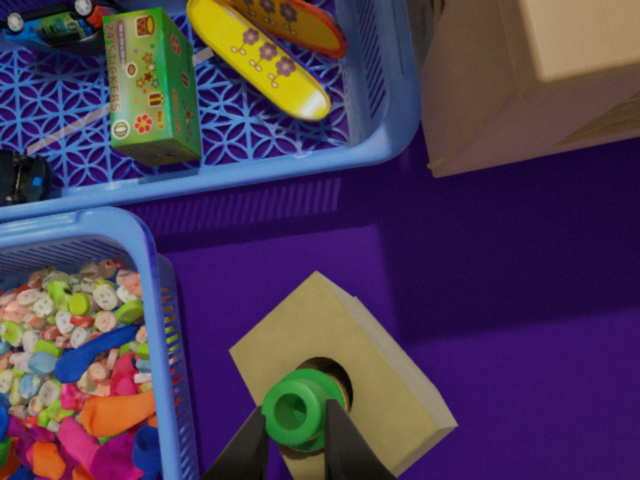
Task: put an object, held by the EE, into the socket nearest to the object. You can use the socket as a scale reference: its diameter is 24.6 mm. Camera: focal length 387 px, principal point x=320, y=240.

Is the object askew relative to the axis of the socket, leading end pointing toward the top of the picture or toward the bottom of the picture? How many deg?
2° up
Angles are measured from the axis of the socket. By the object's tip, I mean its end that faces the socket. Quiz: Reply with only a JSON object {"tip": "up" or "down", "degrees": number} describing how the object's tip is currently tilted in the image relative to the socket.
{"tip": "up", "degrees": 2}
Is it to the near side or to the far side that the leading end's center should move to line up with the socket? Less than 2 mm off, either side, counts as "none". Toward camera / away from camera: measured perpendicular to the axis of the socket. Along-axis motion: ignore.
none
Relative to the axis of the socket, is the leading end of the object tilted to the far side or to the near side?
Far side
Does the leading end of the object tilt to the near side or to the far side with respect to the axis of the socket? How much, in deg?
16° to the far side
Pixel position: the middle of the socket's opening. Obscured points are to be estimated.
x=318, y=394
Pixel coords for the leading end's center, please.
x=311, y=407
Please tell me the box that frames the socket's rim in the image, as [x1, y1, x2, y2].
[286, 356, 352, 435]
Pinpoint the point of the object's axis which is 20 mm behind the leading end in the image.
x=299, y=410
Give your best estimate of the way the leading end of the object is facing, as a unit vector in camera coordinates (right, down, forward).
[0.15, 0.36, 0.92]
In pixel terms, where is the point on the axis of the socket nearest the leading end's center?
x=312, y=394
